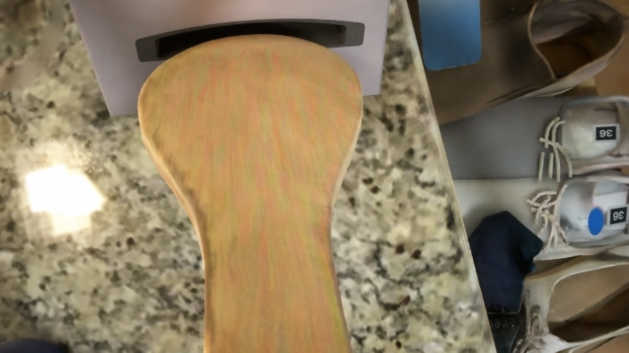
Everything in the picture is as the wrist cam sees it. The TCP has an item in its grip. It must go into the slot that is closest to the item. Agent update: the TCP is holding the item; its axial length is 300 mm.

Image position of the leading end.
(246, 40)
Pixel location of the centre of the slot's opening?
(251, 37)
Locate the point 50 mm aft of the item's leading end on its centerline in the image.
(250, 107)
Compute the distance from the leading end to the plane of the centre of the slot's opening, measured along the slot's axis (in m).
0.002 m
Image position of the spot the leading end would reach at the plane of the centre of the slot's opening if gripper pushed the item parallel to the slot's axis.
(245, 36)
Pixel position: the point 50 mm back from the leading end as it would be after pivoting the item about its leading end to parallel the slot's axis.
(253, 149)
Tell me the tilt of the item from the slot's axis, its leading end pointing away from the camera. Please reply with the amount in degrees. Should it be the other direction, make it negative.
16.4
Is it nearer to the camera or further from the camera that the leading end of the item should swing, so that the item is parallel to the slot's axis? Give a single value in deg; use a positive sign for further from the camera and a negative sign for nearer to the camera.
-16.4
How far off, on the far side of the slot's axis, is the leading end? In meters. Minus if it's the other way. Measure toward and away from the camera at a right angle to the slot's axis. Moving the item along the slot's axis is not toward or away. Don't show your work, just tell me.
0.000
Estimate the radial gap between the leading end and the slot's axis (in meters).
0.002 m
